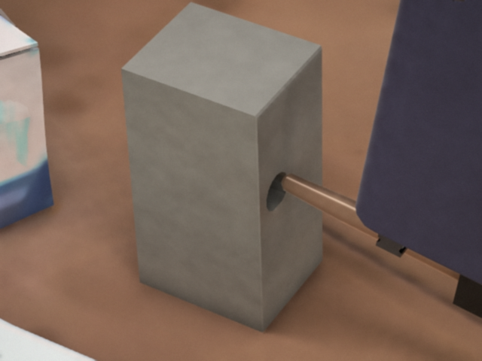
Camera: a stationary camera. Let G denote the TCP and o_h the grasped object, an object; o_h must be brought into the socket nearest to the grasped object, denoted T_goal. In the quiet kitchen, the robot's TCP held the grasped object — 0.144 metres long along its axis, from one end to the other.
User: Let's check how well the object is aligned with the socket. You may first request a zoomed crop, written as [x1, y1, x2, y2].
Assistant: [240, 120, 380, 260]
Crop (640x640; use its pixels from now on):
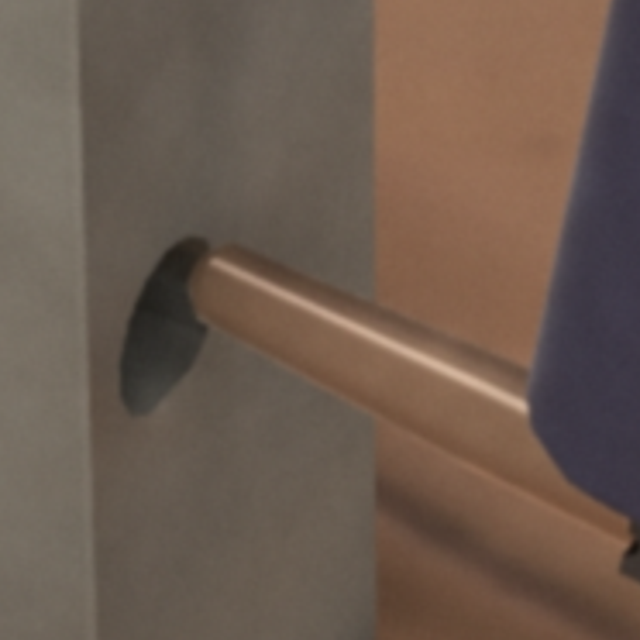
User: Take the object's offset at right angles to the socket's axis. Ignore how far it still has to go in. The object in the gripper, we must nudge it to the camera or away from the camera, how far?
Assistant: Away from the camera, 3.6 mm.
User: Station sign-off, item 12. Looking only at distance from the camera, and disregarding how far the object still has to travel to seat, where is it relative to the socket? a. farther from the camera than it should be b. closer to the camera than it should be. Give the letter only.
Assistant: b
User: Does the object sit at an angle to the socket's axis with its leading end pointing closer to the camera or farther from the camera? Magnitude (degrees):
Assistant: 6° closer
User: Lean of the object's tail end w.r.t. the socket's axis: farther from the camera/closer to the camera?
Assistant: farther
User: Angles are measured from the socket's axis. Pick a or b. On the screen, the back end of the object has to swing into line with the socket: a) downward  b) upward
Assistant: b
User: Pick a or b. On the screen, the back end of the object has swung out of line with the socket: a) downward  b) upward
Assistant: a
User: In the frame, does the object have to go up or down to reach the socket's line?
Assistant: It has to go down in the frame.
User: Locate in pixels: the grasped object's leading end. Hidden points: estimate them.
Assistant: (197, 272)
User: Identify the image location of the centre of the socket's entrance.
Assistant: (169, 325)
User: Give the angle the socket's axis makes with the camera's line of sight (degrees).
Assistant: 67
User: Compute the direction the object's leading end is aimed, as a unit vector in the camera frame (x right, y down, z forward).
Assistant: [-0.86, -0.42, 0.30]
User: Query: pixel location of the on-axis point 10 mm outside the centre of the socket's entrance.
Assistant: (298, 373)
